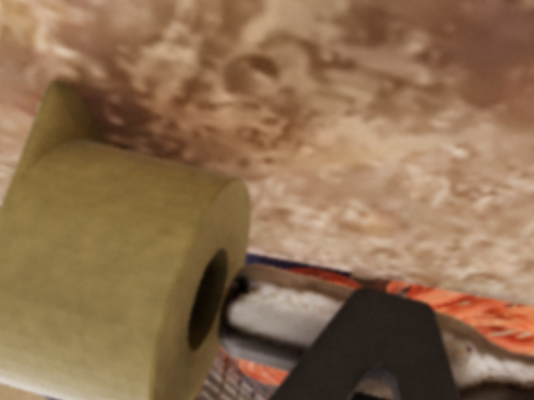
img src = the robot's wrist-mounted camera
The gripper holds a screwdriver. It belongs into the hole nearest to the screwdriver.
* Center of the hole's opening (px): (209, 298)
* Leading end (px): (225, 303)
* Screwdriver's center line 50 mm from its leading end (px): (483, 371)
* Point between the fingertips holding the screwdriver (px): (385, 318)
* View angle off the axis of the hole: 76°
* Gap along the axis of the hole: 2.8 mm
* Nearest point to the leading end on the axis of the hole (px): (223, 302)
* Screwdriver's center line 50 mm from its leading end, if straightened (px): (484, 371)
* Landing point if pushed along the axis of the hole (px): (211, 299)
